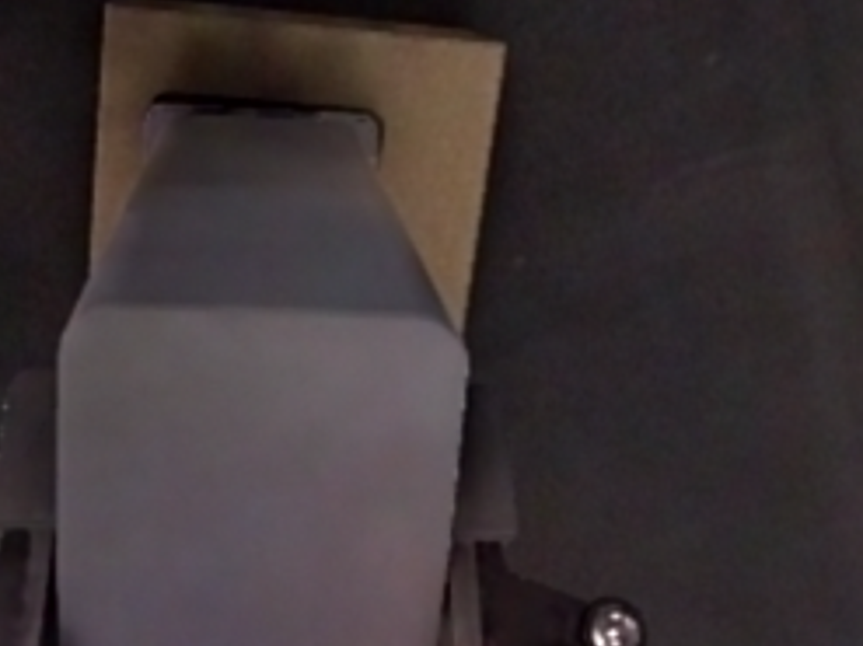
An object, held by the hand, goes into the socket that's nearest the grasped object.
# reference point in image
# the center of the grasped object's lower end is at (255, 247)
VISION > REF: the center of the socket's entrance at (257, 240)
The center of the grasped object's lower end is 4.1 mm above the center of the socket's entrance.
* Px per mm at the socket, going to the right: 4.4
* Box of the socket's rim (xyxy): [131, 89, 387, 375]
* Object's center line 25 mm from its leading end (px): (255, 283)
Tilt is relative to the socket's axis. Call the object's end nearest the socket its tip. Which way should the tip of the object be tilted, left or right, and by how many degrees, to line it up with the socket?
Left, 3 degrees
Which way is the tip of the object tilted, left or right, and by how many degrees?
Right, 3 degrees
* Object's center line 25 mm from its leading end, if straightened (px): (263, 285)
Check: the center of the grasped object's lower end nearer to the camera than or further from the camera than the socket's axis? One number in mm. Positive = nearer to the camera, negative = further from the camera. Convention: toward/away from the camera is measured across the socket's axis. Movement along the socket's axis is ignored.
-0.2
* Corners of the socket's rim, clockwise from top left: (150, 89), (387, 110), (354, 375), (131, 366)
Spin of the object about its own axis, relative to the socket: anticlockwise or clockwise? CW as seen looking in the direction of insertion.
Anticlockwise
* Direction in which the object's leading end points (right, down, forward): [-0.08, -0.22, 0.97]
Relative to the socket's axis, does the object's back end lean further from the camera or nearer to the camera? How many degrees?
2° nearer
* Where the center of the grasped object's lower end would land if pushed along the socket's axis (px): (254, 241)
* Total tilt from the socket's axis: 4°
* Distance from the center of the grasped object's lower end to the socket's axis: 0.7 mm
